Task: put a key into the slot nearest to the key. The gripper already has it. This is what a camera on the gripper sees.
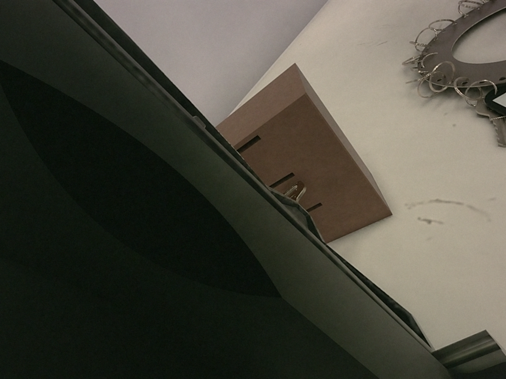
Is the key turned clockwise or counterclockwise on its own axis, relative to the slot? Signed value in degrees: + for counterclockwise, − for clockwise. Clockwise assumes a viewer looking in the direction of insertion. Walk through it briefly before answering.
Across its leading end, its midline runs from [278, 199] to [300, 180]
Matched to the slot, that would run from [277, 197] to [301, 182]
So it's rolled about 8° counterclockwise
Final answer: +8

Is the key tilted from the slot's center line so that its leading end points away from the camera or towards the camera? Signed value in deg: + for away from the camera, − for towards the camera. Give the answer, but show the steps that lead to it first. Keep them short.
Leading end at [289, 190]
10 mm back along its center line: [289, 197]
If it were straight, that would be at [290, 201]
The difference has a component of 3.5 px towards the camera
At about 1.2 px/mm, that's 3.5 / 1.2 = 2.9 mm
Its tail end leans asin(2.9 / 10) = 17° that way, so its leading end points away from the camera
Final answer: +17

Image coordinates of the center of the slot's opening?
[277, 183]

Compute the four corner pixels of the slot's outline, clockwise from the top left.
[261, 191], [292, 172], [295, 175], [264, 193]

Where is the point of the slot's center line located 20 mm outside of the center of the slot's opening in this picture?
[279, 204]

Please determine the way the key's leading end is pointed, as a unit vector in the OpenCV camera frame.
[0.10, -0.43, 0.90]

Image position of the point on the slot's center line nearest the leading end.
[278, 192]
